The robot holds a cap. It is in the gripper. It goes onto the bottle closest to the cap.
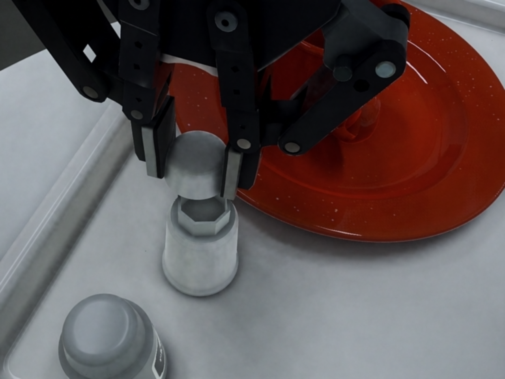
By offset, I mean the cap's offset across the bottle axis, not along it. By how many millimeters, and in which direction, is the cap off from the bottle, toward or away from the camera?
14 mm away from the camera
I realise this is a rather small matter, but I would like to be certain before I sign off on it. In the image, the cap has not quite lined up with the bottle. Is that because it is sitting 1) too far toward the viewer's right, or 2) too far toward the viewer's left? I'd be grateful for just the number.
2
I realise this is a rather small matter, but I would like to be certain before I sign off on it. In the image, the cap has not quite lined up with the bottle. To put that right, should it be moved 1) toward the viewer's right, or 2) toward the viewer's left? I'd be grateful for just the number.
1
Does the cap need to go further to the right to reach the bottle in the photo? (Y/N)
Y
